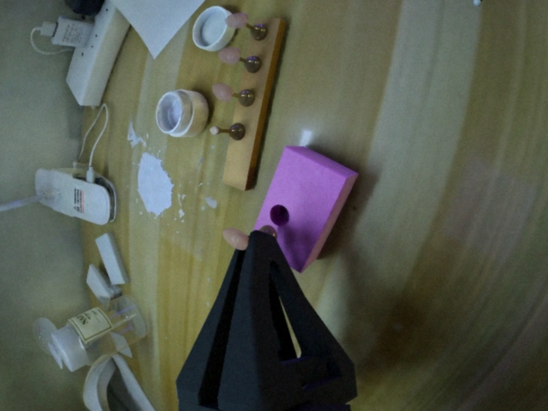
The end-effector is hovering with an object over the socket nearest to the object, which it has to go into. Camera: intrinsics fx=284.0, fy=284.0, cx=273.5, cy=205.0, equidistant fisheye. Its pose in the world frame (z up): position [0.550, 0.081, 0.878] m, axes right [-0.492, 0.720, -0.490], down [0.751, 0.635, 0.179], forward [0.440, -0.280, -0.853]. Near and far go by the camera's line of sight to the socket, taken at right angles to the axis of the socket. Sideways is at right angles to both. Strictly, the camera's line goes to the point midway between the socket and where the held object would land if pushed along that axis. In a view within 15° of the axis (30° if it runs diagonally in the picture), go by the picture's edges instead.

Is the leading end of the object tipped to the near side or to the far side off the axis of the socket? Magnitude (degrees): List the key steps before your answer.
If it were straight, the object would be seen about 35° from end-on
It's seen about 37° from end-on
Its tail end leans 37 - 35 = 2° to the far side, so its leading end points to the near side
Answer: Near side, 2 degrees

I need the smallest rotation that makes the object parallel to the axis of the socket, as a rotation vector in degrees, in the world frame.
[-12, 5, 0]

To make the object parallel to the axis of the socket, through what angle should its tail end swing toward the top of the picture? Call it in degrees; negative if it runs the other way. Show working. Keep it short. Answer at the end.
Leading end at (268, 236)
20 mm back along its center line: (242, 238)
If it were straight, that would be at (246, 247)
The difference has a component of 10.0 px toward the top of the picture
At about 2.19 px/mm, that's 10.0 / 2.19 = 4.6 mm
Its tail end leans asin(4.6 / 20) = 13° that way, so its leading end points toward the bottom of the picture
Answer: -13

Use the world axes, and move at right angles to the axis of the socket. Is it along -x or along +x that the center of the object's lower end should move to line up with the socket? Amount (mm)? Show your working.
Move toward the bottom of the picture ≈ -7.2 mm, along [0.43, 0.90, 0.00]
Move to the far side ≈ -4.8 mm, along [0.90, -0.43, 0.00]
x: -7.2 × 0.43 + -4.8 × 0.9 = -7.4 mm
Answer: -x, 7.4 mm

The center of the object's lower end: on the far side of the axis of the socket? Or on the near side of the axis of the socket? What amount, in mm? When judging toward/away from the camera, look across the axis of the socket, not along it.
Far side, 4.8 mm

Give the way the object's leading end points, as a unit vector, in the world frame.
[0.09, 0.21, -0.97]
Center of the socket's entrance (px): (279, 215)
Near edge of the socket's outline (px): (288, 211)
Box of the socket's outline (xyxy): [269, 204, 289, 226]
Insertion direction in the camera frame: [0.49, -0.18, 0.85]
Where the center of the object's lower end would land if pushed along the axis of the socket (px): (278, 230)
